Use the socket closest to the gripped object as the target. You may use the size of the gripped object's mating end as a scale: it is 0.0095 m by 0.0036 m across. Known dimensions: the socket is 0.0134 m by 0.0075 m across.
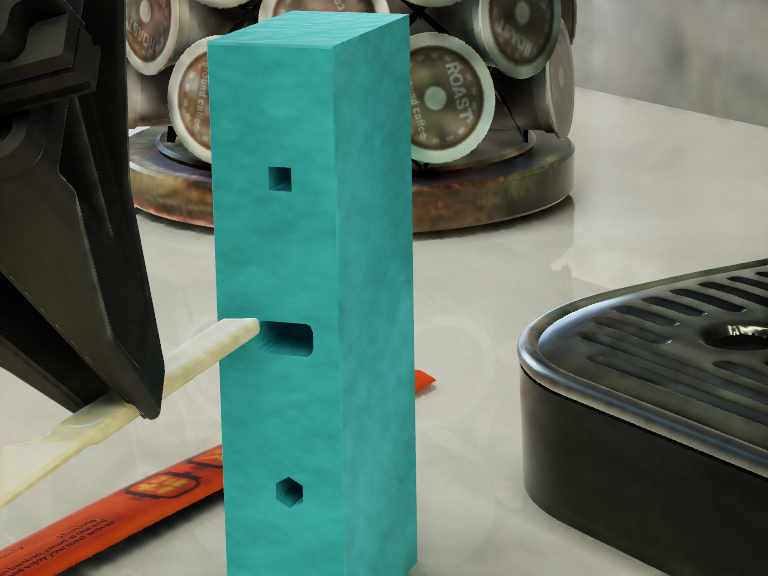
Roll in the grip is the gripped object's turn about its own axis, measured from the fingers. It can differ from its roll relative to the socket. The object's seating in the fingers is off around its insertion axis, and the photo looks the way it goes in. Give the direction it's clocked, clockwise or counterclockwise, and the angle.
clockwise, 10°
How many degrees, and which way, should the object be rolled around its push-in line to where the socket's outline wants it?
5° clockwise.
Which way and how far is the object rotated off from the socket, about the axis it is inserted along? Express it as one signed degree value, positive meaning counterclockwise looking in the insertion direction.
+5°
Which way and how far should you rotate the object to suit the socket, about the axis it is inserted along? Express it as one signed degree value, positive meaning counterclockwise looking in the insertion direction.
-5°
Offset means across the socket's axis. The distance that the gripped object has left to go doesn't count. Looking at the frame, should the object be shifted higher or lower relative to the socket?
Lower
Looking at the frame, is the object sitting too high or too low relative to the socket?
Too high
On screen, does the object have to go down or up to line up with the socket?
Down
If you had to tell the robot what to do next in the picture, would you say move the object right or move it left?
I'd say move it right.
